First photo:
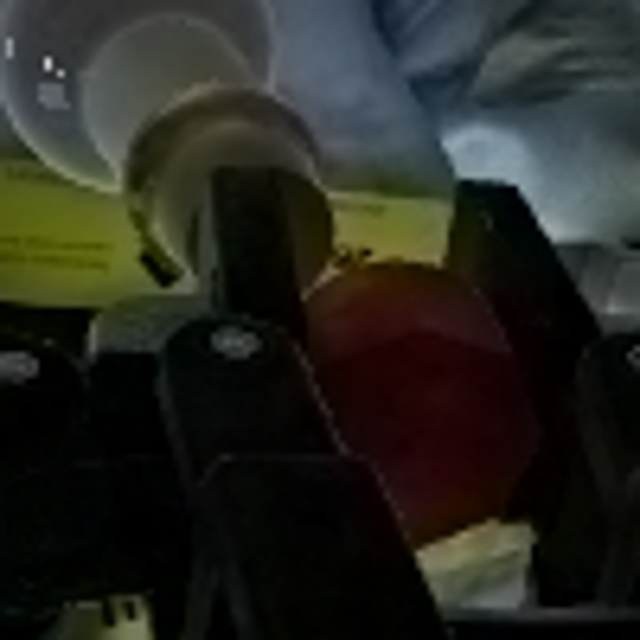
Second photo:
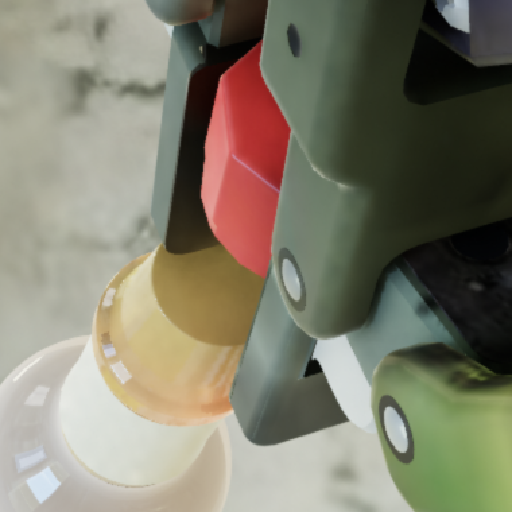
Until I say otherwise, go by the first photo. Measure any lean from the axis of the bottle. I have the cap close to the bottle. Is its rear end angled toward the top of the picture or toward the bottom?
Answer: Bottom
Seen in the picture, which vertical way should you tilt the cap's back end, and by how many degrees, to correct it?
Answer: Up, 2.7°
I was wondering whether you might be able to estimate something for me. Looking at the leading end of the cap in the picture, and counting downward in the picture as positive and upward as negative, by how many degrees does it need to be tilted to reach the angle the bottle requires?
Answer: +2.7°
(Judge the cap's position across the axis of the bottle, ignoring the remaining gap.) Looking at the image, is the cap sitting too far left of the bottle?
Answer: No
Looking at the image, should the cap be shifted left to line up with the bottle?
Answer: Yes
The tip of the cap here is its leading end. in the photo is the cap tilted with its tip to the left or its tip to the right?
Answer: right
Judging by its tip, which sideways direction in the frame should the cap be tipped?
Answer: Left
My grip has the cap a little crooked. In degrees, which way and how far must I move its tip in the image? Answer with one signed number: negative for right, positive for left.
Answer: 8.0°
